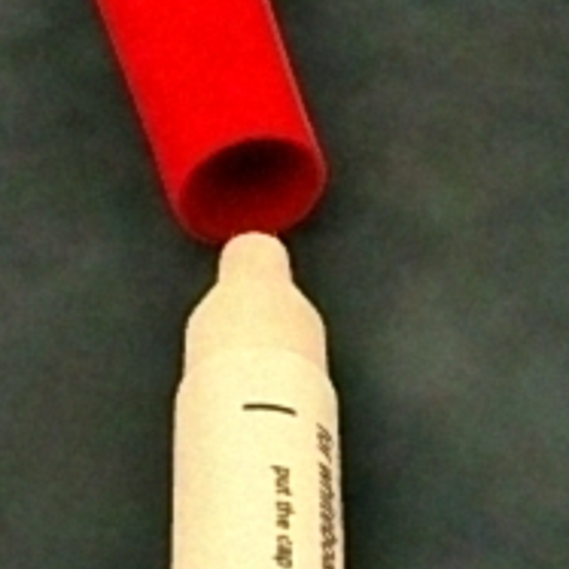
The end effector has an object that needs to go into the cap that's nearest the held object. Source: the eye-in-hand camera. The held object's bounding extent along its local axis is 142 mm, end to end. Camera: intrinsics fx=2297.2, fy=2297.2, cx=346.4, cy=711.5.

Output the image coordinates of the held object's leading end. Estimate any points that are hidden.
(253, 219)
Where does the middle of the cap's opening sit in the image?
(250, 190)
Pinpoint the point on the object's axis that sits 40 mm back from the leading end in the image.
(257, 516)
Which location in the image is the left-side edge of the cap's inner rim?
(185, 213)
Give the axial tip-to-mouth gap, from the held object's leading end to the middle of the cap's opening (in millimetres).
2 mm
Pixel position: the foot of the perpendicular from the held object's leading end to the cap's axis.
(254, 202)
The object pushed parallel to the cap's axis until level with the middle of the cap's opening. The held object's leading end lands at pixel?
(249, 207)
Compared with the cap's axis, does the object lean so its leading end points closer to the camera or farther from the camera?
Farther
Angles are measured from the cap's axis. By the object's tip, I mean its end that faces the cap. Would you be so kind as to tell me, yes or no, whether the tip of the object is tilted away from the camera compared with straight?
Yes
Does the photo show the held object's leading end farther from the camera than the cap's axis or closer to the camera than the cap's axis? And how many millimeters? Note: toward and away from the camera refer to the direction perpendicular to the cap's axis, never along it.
Farther, 2 mm
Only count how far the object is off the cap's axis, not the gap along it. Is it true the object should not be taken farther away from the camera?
Yes
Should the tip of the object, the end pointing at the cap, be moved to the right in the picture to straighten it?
No
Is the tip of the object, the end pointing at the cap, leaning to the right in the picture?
Yes
